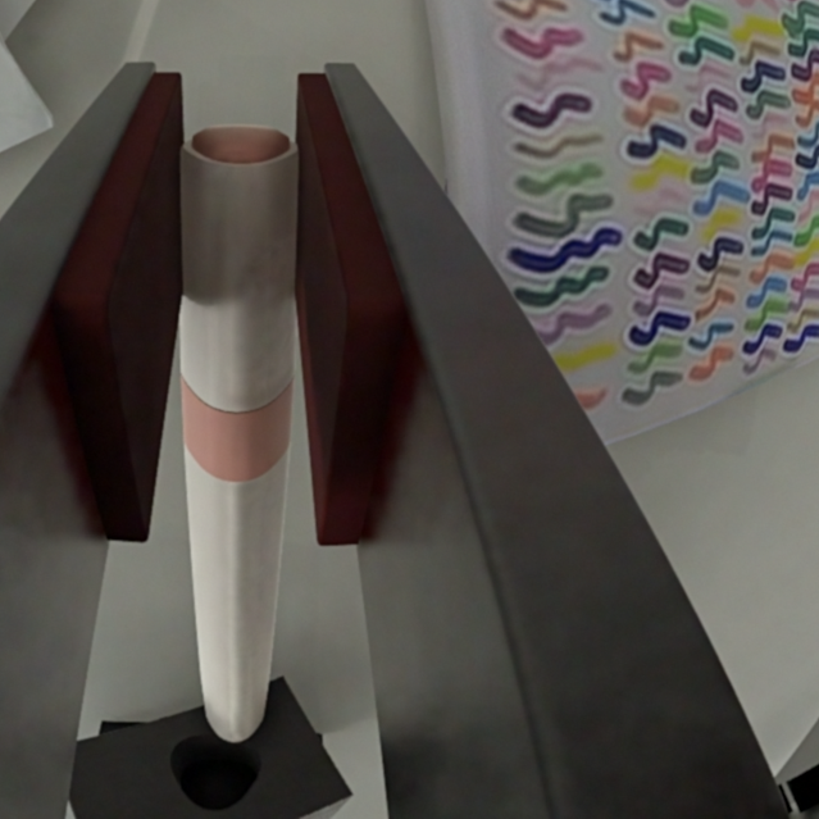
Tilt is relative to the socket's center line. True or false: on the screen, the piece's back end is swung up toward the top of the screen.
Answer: True
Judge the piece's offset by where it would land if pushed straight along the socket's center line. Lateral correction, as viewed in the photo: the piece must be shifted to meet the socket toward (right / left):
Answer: Left
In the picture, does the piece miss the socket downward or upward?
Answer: It misses upward in the picture.
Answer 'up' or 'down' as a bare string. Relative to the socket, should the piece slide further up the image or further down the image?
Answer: down
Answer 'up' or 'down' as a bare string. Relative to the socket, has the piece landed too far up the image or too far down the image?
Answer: up
